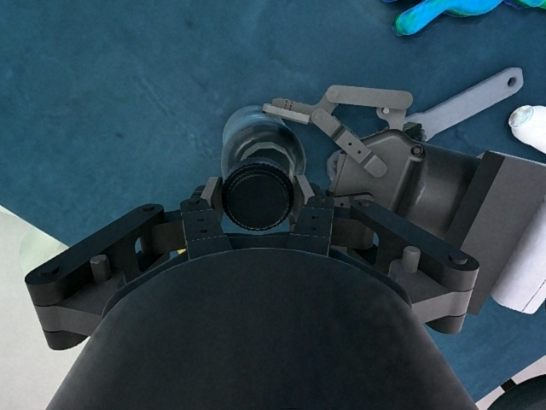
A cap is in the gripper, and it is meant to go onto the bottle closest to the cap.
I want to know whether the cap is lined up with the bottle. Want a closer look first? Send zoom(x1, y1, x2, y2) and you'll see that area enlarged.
zoom(200, 130, 320, 250)
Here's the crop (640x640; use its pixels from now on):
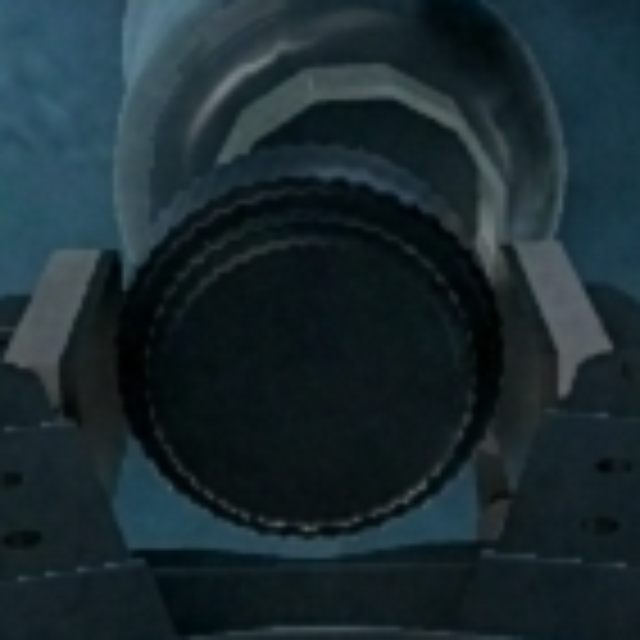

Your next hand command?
Tilt the cap's back end 4° right, pivoting on its leading end. Shift the cap 7.9 mm right and 5.5 mm toward the camera. Then slide it straight on.

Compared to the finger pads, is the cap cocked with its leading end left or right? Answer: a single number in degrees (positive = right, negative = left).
0

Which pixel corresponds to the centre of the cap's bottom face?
[309, 320]

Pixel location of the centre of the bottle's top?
[358, 234]

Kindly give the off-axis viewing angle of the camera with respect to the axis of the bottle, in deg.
18

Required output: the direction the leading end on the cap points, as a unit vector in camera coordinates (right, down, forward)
[-0.04, -0.38, 0.92]

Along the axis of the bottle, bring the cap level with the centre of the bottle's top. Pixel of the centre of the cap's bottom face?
[304, 292]

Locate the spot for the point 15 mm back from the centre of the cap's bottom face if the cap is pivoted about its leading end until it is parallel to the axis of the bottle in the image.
[318, 368]

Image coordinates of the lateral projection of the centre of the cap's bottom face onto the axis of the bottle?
[366, 259]

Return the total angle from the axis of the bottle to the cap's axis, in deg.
4
